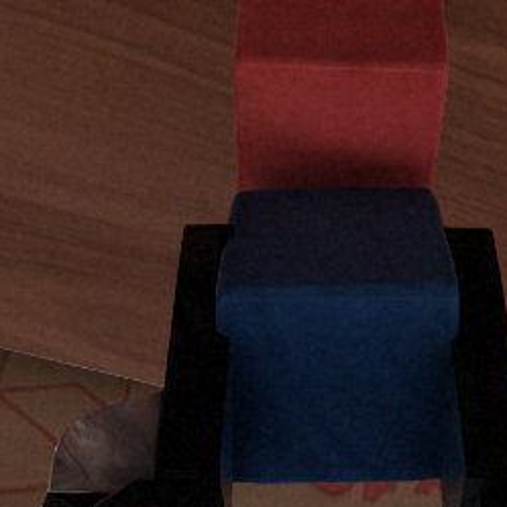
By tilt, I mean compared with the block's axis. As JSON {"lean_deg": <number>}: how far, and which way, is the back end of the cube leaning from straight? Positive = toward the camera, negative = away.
{"lean_deg": 22.4}
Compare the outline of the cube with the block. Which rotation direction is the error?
Counterclockwise
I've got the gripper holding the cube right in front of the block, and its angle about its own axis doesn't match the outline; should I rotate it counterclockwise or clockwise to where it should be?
Rotate it 2.1° clockwise.
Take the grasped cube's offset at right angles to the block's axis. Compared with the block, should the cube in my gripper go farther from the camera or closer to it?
It should go closer to the camera.
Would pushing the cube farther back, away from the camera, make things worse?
Yes
